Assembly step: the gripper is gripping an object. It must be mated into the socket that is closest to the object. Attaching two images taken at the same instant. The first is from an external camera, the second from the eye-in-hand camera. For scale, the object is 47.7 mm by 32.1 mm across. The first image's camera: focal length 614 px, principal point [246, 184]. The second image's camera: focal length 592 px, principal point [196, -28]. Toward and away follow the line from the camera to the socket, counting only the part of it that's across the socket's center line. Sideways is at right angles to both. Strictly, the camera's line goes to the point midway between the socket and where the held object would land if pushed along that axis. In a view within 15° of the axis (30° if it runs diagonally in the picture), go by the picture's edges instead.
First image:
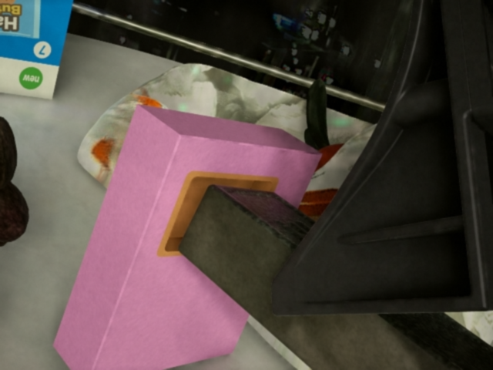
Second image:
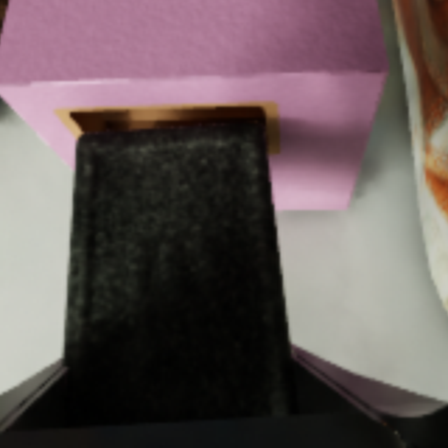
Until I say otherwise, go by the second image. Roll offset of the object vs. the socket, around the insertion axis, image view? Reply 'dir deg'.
cw 5
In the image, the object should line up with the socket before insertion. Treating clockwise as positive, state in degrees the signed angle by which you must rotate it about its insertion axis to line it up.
-5°
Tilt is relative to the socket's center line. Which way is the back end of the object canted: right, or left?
It's canted right.
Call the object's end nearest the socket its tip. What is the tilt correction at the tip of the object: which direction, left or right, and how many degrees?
Right, 4°
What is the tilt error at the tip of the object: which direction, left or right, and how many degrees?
Left, 4°
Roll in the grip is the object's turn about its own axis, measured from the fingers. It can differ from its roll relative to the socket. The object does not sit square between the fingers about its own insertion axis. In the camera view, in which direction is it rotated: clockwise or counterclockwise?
Counterclockwise
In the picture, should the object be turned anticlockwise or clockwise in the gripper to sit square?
clockwise
